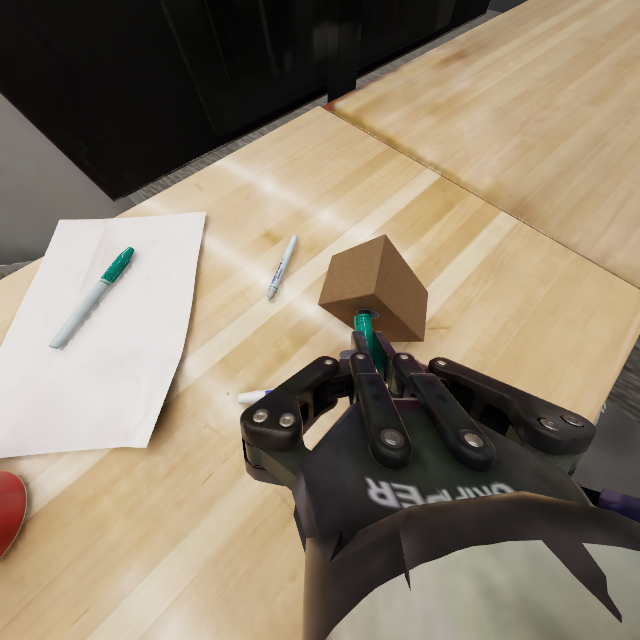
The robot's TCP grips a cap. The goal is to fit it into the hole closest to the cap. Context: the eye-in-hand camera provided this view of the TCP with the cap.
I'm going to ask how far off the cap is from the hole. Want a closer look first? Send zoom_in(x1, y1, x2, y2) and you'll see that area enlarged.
zoom_in(300, 270, 400, 370)
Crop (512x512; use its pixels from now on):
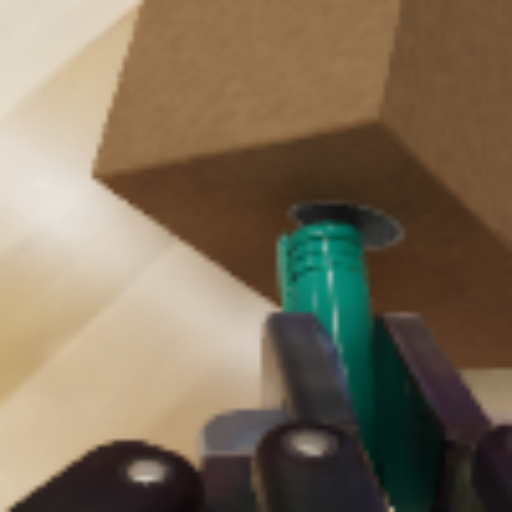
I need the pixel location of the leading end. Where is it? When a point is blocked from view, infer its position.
x=318, y=238
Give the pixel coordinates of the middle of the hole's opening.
x=344, y=224
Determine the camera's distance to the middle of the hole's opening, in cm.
18.5 cm
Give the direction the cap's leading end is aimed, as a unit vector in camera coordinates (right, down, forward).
[-0.02, -0.91, 0.42]
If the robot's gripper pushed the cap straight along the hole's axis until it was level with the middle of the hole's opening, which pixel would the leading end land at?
x=324, y=212
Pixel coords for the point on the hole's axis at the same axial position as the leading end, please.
x=339, y=250
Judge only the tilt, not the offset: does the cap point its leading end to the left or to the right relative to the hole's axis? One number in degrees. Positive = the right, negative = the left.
-16
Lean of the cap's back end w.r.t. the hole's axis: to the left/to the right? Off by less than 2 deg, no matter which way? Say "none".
right
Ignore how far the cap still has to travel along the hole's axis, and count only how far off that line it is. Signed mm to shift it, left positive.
-3.6 mm
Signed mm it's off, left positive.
3.6 mm
